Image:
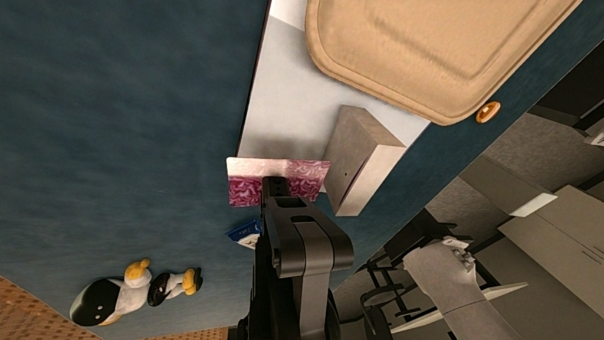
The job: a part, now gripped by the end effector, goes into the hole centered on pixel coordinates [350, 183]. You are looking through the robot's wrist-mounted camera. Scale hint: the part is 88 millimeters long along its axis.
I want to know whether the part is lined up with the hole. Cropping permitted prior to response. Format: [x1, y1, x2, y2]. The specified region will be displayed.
[170, 80, 380, 290]
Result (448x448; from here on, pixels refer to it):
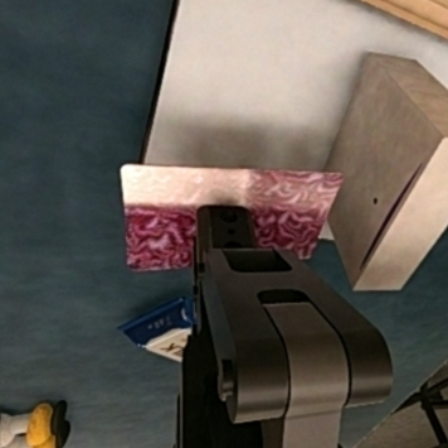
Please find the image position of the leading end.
(326, 219)
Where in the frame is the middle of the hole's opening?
(386, 221)
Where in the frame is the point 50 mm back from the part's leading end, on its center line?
(219, 220)
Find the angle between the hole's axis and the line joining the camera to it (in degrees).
57.5°
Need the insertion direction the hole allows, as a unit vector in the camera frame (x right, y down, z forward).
[0.96, 0.05, 0.29]
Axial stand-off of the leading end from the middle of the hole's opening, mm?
20 mm
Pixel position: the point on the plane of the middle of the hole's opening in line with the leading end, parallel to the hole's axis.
(363, 220)
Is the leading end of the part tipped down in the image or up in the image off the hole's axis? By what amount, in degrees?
up, 2.2°
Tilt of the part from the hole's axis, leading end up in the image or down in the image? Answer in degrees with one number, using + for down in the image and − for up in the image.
-2.2
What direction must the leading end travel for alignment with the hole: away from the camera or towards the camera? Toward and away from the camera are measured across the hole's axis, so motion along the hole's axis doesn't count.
towards
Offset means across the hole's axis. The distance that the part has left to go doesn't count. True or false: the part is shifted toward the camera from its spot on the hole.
False
